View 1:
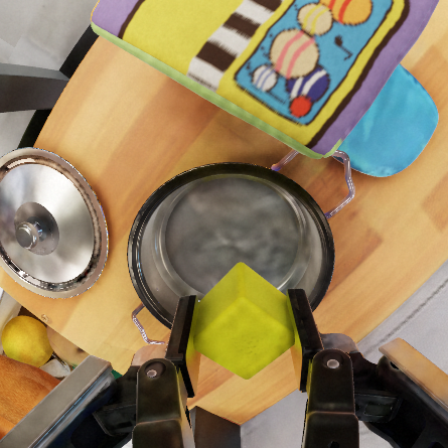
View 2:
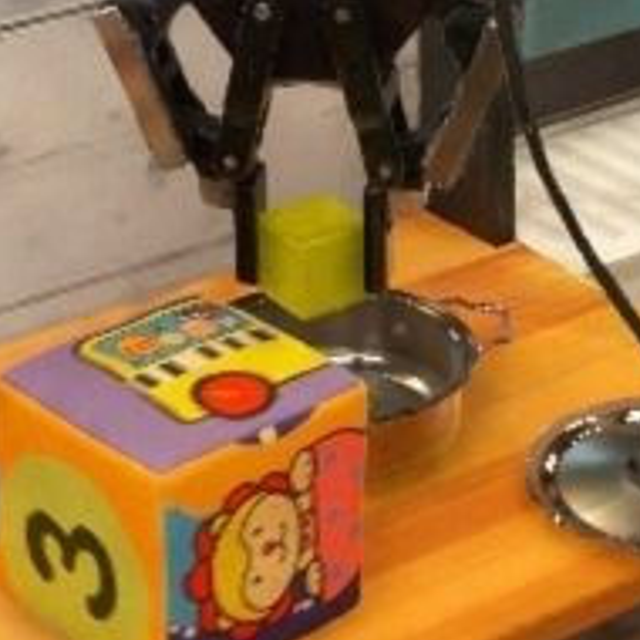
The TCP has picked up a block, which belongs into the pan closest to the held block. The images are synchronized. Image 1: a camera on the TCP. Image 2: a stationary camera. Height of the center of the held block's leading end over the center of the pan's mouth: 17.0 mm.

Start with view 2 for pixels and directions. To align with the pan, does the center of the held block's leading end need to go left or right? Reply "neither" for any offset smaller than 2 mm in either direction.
Right

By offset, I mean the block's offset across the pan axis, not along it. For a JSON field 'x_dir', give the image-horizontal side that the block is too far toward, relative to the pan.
left

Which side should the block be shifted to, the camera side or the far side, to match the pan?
The camera side, 7 mm.

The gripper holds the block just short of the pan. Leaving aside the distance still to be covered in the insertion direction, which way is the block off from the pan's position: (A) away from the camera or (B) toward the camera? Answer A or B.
A
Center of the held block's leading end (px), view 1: (243, 300)
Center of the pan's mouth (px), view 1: (230, 269)
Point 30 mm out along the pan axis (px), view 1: (229, 307)
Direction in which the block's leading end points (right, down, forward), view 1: [0.01, -0.36, 0.93]
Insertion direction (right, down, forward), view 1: [0.01, -0.38, 0.93]
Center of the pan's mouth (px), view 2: (327, 349)
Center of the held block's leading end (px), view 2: (315, 294)
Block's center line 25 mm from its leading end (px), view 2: (313, 228)
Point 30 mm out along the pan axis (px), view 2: (326, 269)
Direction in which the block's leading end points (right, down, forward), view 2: [0.03, 0.91, 0.42]
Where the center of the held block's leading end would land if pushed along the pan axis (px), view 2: (316, 339)
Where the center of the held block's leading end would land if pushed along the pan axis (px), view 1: (242, 280)
